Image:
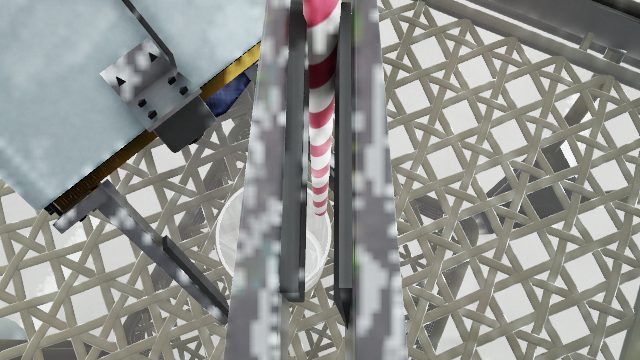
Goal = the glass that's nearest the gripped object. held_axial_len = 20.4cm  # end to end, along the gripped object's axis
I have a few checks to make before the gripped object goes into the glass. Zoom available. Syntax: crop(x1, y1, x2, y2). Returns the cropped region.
crop(150, 20, 490, 360)
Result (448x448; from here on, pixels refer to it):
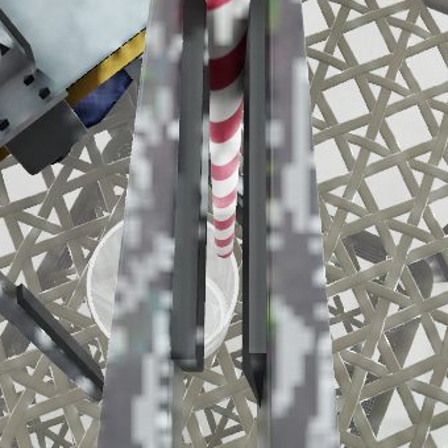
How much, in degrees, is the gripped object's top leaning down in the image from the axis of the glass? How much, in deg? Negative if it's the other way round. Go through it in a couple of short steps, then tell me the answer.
Bottom at (224, 249)
50 mm back along its center line: (224, 212)
If it were straight, that would be at (224, 214)
The difference has a component of 1.6 px up in the image
At about 3.24 px/mm, that's 1.6 / 3.24 = 0.5 mm
Its top leans asin(0.5 / 50) = 1° that way, so its bottom points down in the image
Answer: -1
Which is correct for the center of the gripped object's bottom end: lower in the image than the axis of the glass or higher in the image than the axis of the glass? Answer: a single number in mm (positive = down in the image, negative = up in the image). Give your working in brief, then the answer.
Bottom at (224, 249), glass at (162, 281)
Gap along the axis ≈ 6.5 mm
Pushed straight in, it lands at (224, 253)
Its miss has a component of 27.9 px up in the image
Scale that way ≈ 2.6 px/mm
Offset = 27.9 / 2.6 = 10.7 mm
Answer: -10.7
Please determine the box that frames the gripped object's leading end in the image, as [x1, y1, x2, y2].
[215, 241, 232, 258]
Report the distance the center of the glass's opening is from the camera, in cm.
24.5 cm
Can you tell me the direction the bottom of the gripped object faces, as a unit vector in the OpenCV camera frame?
[0.00, 0.28, 0.96]
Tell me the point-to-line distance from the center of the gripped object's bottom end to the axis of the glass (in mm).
25.5
